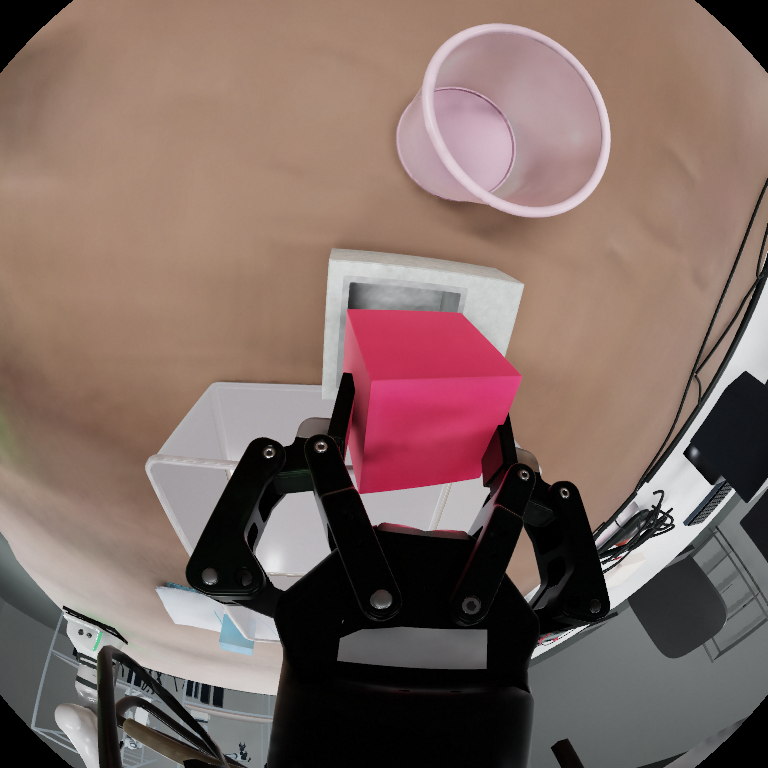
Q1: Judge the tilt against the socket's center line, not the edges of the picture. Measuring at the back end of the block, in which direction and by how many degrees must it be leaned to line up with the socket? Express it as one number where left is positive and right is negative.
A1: +5°

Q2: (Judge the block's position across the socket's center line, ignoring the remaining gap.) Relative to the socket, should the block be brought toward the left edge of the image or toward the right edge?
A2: It should be brought toward the right edge.

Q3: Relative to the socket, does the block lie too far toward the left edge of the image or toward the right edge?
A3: It lies too far toward the left edge.

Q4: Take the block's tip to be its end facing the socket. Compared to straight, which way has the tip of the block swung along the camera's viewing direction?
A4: Toward the camera

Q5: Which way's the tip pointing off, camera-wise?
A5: Toward the camera.

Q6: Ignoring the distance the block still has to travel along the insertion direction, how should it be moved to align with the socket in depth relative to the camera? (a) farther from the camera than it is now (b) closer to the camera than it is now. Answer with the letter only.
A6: b
